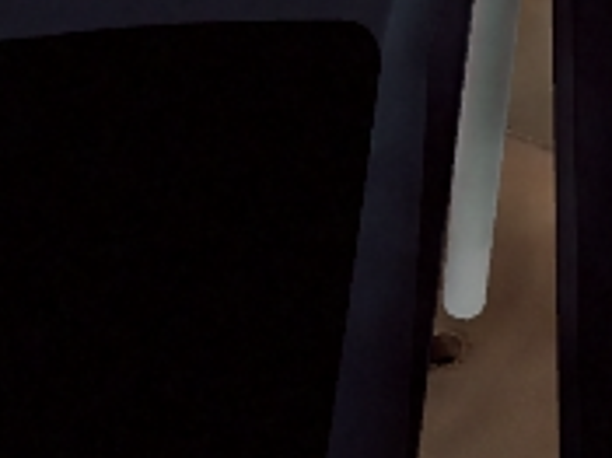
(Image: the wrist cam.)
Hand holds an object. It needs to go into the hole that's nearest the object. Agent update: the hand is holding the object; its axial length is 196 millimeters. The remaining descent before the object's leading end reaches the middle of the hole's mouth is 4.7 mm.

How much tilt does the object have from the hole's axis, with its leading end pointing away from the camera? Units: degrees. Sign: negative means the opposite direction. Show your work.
Leading end at x=463, y=303
30 mm back along its center line: x=480, y=140
If it were straight, that would be at x=435, y=99
The difference has a component of 40.6 px towards the camera
At about 6.66 px/mm, that's 40.6 / 6.66 = 6.1 mm
Its back end leans asin(6.1 / 30) = 12° that way, so its leading end points away from the camera
Final answer: 12
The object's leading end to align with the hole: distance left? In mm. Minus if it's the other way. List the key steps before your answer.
Leading end at x=463, y=303, hole at x=442, y=349
Gap along the axis ≈ 4.7 mm
Pushed straight in, it lands at x=467, y=331
Its miss has a component of 27.5 px right
Scale that way ≈ 8.89 px/mm
Offset = 27.5 / 8.89 = 3.1 mm
Final answer: 3.1
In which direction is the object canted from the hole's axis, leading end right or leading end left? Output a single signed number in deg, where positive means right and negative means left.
-7
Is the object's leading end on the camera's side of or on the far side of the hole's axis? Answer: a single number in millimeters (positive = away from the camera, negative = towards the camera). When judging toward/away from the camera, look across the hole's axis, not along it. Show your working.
Leading end at x=463, y=303, hole at x=442, y=349
Gap along the axis ≈ 4.7 mm
Pushed straight in, it lands at x=467, y=331
Its miss has a component of 12.8 px away from the camera
Scale that way ≈ 6.98 px/mm
Offset = 12.8 / 6.98 = 1.8 mm
Final answer: 1.8
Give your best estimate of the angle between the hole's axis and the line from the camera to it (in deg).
40 deg
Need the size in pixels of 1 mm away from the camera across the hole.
7.1
